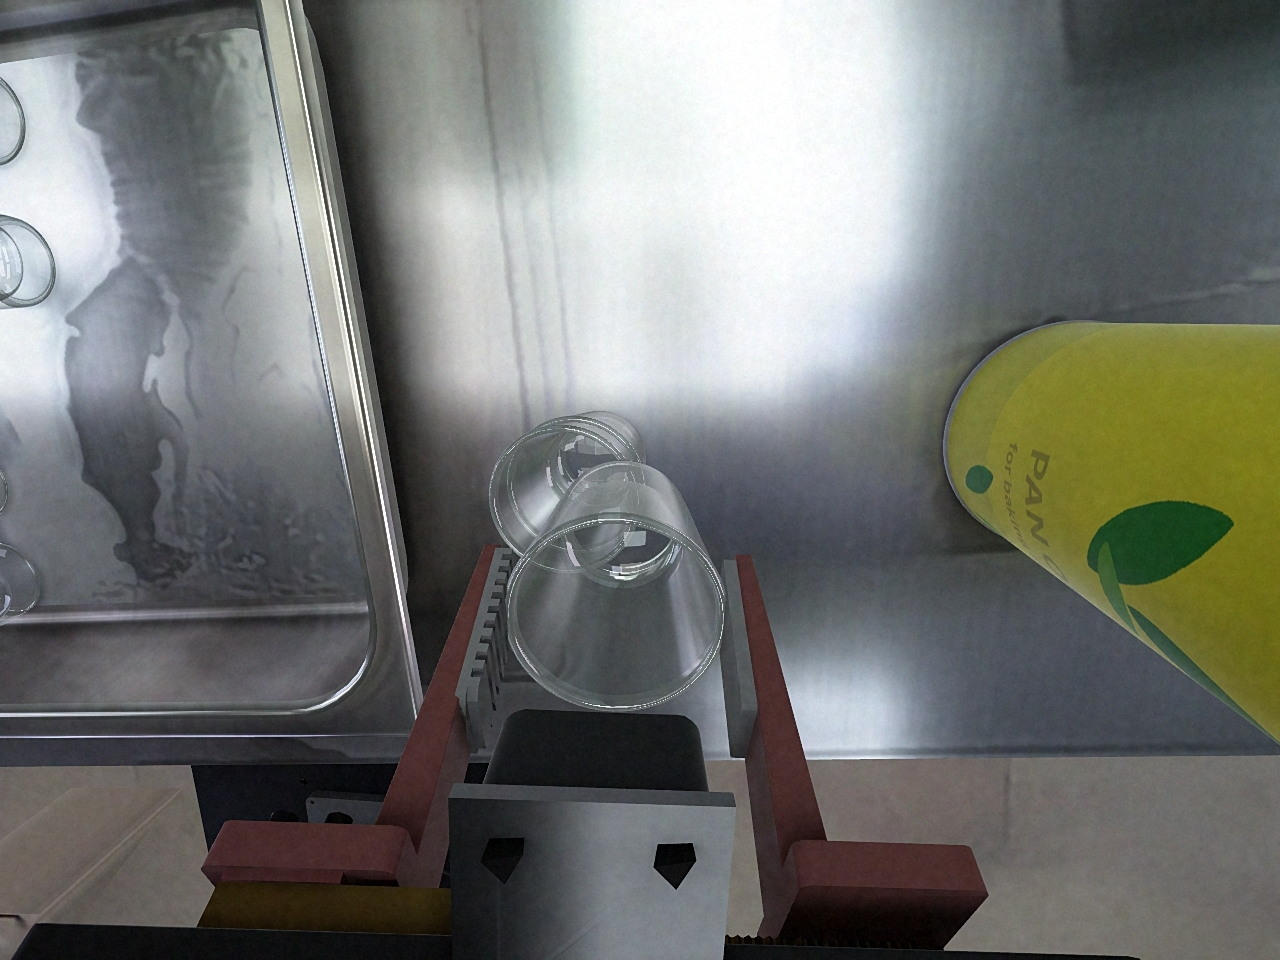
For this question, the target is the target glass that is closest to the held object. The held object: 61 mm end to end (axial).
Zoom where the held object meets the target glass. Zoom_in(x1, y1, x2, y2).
zoom_in(470, 200, 990, 720)
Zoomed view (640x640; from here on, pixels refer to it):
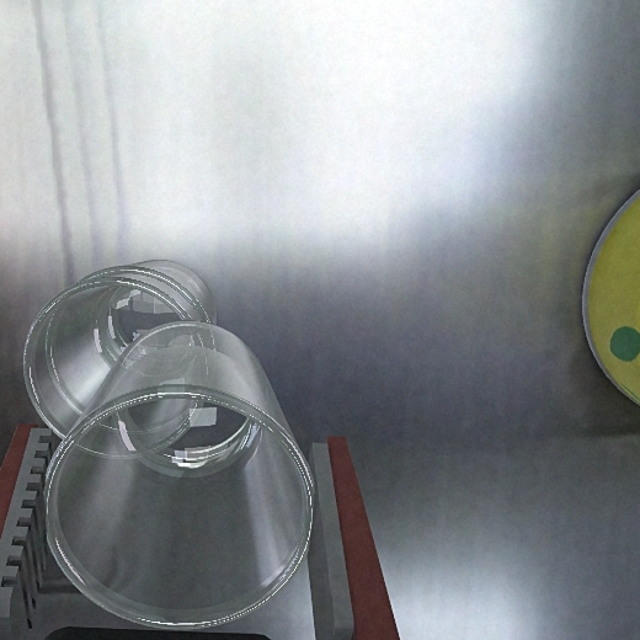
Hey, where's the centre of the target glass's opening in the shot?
[114, 371]
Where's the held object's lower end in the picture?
[188, 392]
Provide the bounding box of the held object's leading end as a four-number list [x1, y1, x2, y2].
[111, 318, 266, 461]
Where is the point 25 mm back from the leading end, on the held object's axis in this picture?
[185, 435]
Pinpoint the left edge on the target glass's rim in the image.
[29, 369]
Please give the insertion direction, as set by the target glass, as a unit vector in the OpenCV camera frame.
[0.11, -0.24, 0.97]
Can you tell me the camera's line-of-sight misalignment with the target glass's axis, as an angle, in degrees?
20
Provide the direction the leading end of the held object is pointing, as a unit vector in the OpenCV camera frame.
[0.01, -0.34, 0.94]
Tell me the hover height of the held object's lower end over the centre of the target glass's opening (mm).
11.2
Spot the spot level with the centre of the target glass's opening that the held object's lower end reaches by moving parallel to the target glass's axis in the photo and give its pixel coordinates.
[194, 380]
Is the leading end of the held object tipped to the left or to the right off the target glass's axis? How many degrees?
6° left
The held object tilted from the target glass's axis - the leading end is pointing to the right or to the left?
left
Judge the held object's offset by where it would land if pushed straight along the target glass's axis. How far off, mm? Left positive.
-22.0 mm
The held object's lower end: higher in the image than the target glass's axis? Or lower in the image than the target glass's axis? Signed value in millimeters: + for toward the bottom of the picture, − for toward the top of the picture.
1.7
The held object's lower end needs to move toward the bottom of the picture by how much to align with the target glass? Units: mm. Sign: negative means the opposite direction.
-1.7
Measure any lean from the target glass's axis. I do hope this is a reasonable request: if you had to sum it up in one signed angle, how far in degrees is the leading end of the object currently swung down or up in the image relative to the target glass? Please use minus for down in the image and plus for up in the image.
+6°
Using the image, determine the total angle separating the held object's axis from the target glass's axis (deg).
8
